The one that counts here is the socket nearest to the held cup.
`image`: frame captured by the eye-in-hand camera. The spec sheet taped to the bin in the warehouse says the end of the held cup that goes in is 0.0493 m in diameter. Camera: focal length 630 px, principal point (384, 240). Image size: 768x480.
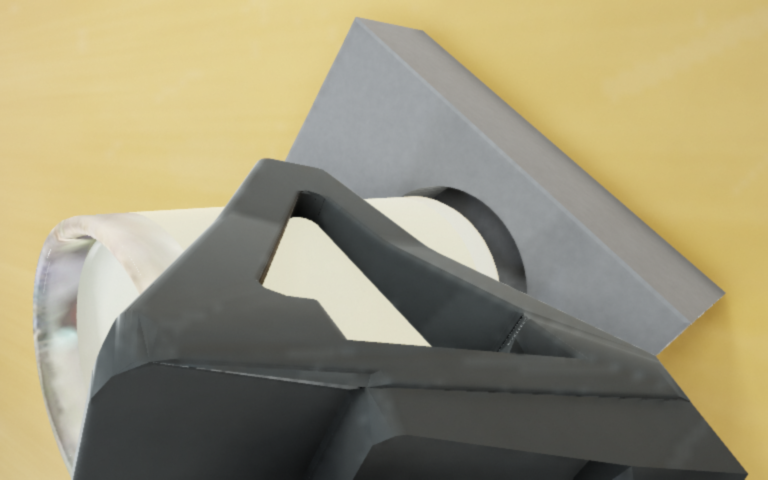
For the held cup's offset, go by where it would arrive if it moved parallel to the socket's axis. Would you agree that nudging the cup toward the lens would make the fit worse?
No
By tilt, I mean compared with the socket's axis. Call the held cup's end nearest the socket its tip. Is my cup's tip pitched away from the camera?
No.
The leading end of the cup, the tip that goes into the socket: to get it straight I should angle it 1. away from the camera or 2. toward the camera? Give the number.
1
